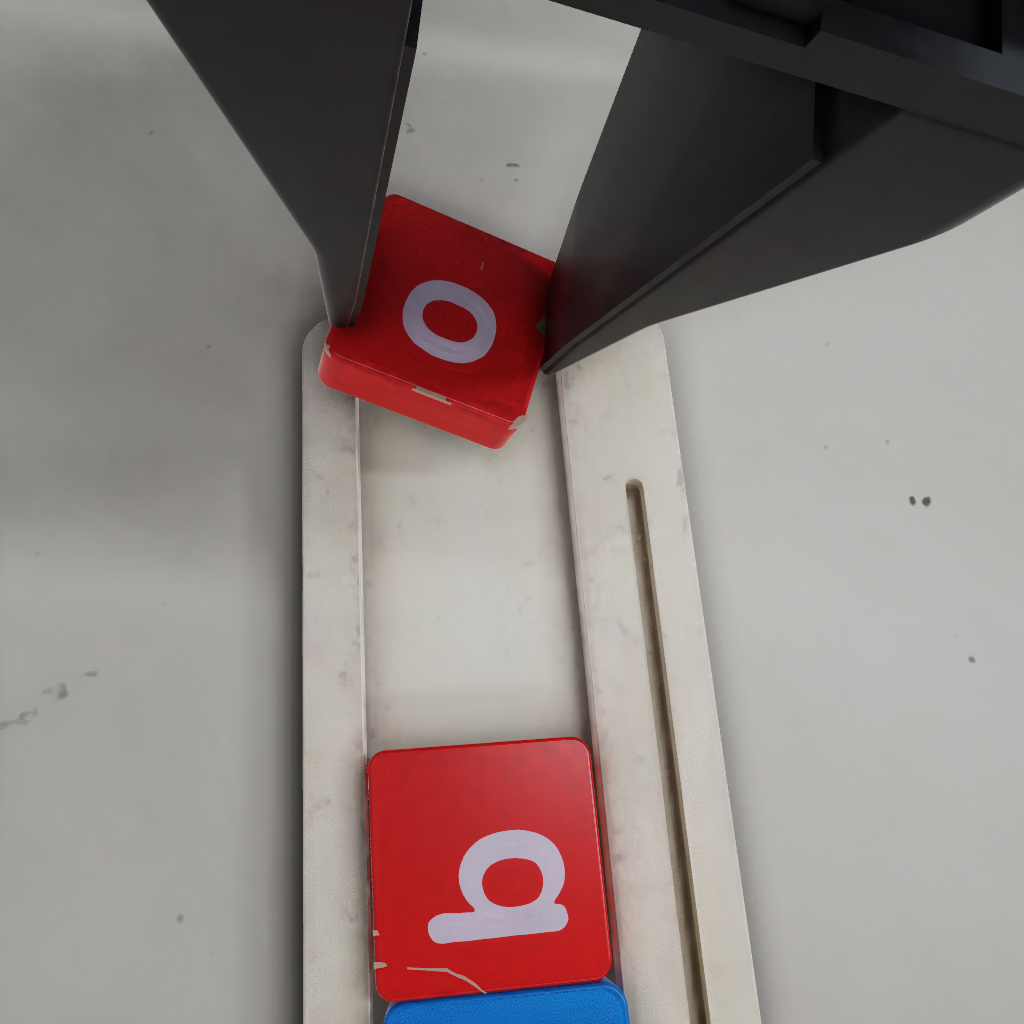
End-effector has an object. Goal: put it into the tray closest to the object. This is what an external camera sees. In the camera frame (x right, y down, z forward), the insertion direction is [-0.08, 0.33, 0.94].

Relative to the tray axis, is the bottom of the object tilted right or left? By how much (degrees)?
13 deg left
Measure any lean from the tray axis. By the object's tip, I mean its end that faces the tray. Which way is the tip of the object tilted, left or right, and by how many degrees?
Left, 13 degrees
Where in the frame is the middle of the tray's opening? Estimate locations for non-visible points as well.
(469, 533)
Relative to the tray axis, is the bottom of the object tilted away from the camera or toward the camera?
Toward
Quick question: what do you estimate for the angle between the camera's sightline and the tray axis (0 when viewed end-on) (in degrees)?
18
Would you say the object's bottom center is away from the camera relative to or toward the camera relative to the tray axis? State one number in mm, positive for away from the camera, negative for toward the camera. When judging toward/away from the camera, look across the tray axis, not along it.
31.3
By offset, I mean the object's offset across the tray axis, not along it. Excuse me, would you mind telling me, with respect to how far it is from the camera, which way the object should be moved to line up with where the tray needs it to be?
Nearer the camera
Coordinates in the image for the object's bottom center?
(439, 337)
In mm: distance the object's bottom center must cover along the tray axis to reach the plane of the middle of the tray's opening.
5.5 mm
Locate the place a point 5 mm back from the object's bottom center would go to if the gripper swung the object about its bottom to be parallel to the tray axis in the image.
(439, 321)
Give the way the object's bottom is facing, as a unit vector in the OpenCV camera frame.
[-0.30, 0.34, 0.89]
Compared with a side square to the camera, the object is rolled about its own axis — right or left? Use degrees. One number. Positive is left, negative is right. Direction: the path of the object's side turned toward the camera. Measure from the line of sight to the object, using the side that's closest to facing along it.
-5
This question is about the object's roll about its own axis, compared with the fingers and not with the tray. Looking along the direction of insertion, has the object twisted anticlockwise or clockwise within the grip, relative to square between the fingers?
clockwise
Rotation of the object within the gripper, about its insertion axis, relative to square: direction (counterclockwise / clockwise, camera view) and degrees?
clockwise, 13°
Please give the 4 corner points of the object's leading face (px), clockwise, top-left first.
(377, 224), (550, 297), (504, 455), (313, 381)
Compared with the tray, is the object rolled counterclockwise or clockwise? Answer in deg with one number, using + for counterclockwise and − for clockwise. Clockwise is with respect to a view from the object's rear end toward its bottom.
-20
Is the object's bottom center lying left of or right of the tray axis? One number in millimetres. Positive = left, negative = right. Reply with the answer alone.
6.3
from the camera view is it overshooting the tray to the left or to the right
to the left
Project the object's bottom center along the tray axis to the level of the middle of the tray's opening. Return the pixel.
(439, 353)
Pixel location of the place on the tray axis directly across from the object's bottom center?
(470, 522)
